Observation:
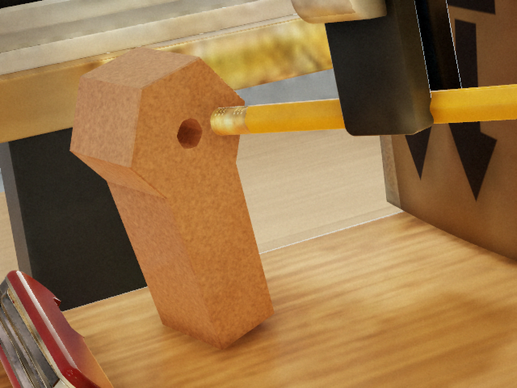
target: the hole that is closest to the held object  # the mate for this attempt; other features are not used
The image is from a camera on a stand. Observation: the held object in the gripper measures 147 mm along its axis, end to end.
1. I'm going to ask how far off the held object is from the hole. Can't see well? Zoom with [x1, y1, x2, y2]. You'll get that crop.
[130, 20, 320, 210]
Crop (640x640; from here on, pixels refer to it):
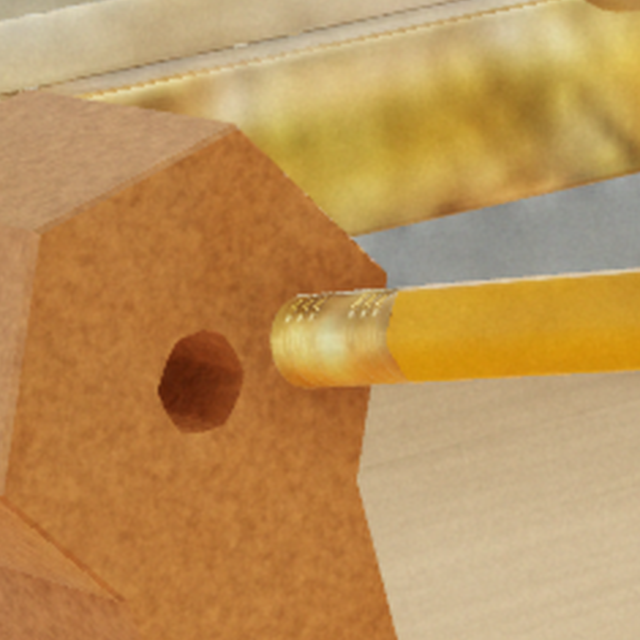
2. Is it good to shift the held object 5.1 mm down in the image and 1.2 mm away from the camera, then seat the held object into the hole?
No. Tilt the held object's tail end 11° down in the image, pivoting on its leading end. Then make that move, and slide it straight in.
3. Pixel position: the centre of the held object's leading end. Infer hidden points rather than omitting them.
[305, 339]
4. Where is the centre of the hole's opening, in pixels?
[201, 382]
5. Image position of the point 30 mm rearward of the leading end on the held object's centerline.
[578, 321]
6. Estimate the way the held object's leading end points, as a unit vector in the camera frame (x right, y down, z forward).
[-0.69, 0.00, 0.73]
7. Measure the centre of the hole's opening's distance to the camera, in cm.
35.3 cm
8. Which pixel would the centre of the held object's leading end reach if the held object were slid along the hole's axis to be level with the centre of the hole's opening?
[203, 317]
